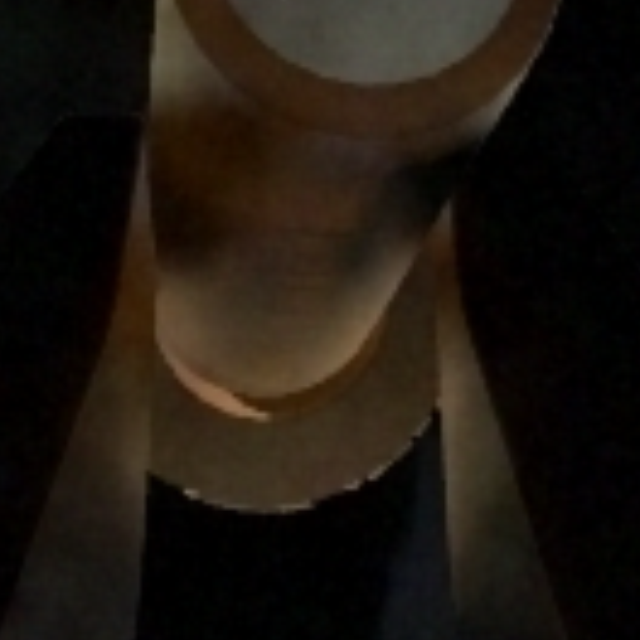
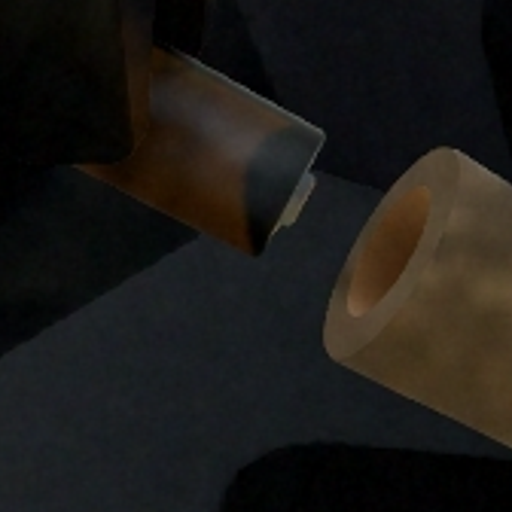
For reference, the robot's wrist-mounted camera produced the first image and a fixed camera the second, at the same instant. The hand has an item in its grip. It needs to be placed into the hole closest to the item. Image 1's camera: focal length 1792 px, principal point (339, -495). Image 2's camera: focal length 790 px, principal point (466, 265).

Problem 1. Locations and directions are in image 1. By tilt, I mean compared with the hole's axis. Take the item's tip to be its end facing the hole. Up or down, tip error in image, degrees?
Down 8.4°
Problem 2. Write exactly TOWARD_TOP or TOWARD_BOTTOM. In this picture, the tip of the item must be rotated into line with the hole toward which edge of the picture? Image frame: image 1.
TOWARD_TOP
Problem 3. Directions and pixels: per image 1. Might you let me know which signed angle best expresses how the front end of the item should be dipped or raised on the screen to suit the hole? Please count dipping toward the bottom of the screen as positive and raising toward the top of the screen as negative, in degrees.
-8.4°
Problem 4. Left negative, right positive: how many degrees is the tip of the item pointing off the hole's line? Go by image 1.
-7.8°
